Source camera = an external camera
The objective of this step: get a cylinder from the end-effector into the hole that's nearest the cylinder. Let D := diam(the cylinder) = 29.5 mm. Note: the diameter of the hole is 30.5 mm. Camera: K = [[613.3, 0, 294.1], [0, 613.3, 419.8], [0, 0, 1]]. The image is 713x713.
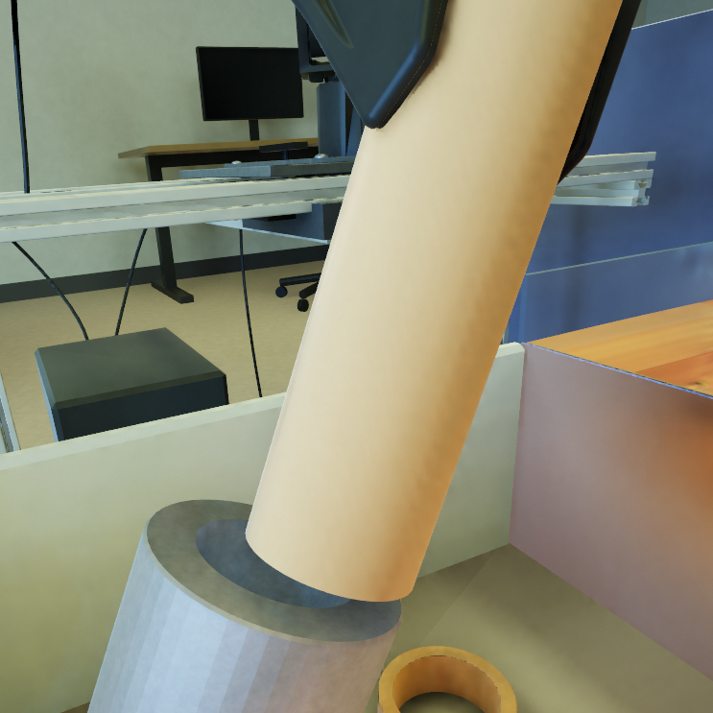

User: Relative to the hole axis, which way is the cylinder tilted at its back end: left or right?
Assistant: left

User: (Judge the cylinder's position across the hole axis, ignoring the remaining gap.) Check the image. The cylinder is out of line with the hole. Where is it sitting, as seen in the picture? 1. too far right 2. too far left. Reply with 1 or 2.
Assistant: 1

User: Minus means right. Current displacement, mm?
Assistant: -8.3 mm

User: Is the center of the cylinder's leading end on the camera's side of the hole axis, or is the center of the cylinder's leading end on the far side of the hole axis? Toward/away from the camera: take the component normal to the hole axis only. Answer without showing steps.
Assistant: camera's side

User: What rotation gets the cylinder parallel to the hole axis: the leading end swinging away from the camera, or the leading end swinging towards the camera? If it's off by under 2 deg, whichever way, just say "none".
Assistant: none
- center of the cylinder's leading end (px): (329, 554)
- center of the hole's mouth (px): (276, 558)
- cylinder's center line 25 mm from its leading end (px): (374, 415)
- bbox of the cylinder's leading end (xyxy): [245, 516, 413, 601]
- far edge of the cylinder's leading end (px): (336, 526)
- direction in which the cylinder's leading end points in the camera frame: [-0.28, 0.94, 0.18]
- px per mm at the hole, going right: 5.5
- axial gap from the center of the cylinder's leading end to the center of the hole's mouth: 6.6 mm
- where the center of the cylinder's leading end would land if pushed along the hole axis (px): (316, 588)
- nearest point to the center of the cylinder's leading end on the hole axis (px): (288, 526)
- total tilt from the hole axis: 3 deg
